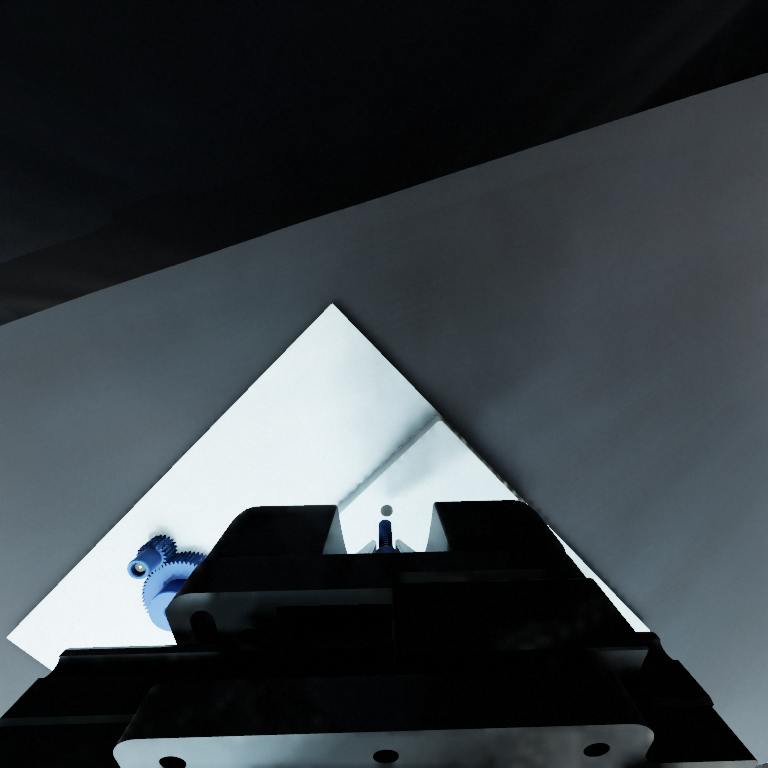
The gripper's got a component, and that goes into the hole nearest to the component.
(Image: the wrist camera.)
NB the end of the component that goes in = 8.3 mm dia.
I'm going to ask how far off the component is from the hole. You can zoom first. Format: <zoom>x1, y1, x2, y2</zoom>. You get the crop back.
<zoom>340, 480, 440, 580</zoom>
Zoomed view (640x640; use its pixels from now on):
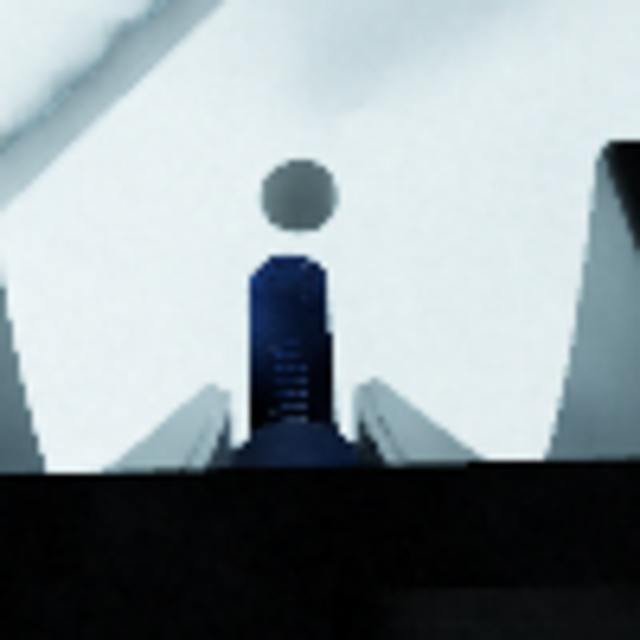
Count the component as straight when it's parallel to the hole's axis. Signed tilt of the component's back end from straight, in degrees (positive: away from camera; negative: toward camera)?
+9°
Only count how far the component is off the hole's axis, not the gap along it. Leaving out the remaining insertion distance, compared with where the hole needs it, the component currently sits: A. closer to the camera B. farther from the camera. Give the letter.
A
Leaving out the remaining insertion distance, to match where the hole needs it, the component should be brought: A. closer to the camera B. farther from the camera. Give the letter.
B
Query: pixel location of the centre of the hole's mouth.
(298, 196)
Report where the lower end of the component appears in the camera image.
(287, 282)
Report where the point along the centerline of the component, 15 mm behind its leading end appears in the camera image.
(291, 417)
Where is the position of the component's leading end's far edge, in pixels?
(289, 314)
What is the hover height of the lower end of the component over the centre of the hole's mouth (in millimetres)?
18.8 mm
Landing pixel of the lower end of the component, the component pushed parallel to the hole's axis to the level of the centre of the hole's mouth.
(284, 167)
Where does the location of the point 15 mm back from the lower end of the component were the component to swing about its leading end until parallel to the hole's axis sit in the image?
(291, 394)
